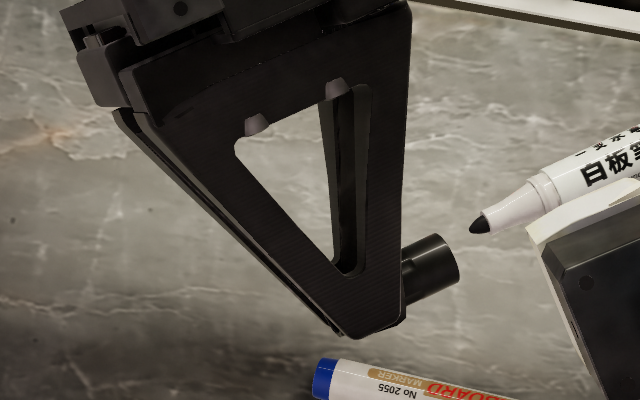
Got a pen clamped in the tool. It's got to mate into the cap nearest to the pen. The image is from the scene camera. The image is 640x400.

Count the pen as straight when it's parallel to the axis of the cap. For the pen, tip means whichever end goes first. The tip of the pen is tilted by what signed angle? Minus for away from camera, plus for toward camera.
-4°

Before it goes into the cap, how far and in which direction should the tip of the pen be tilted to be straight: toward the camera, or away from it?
4° toward the camera

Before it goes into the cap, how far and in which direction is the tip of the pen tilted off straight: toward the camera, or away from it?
4° away from the camera

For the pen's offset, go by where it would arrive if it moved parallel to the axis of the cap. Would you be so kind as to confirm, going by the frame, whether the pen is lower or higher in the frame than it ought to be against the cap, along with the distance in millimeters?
Higher, 3.6 mm

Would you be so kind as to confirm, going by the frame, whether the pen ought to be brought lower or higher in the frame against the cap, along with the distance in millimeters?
Lower, 3.6 mm
